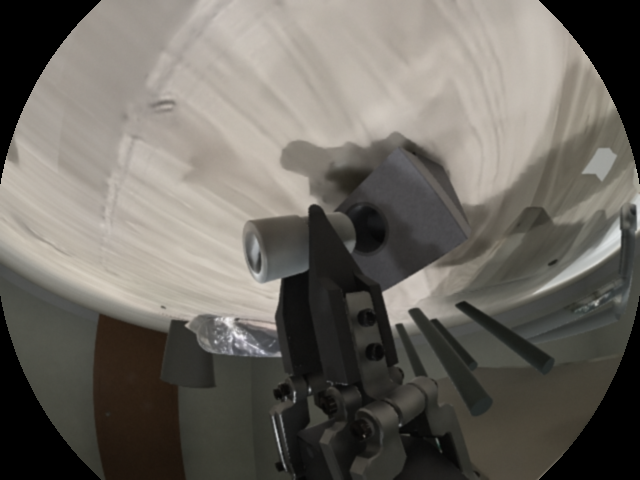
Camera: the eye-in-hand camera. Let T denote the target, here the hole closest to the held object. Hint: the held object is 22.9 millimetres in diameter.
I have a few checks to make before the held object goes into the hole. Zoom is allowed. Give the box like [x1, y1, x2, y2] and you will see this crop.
[180, 140, 420, 380]
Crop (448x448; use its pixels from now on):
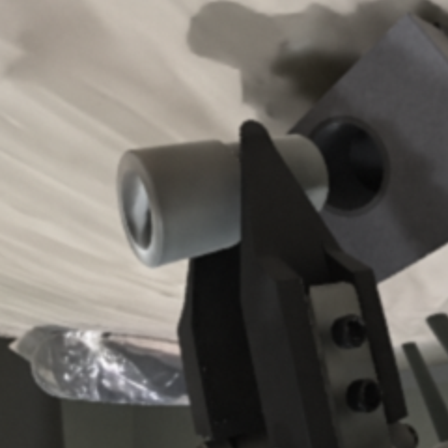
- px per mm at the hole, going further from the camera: 3.2
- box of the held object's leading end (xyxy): [272, 134, 329, 217]
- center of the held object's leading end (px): (298,176)
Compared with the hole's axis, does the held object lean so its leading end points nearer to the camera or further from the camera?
nearer
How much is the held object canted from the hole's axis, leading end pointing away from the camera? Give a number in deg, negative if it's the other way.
-11
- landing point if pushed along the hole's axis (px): (332,168)
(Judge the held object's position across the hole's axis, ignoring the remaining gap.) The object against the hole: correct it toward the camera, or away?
toward the camera
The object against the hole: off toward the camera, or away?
away
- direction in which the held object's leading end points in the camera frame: [0.79, -0.16, 0.59]
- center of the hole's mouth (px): (343,167)
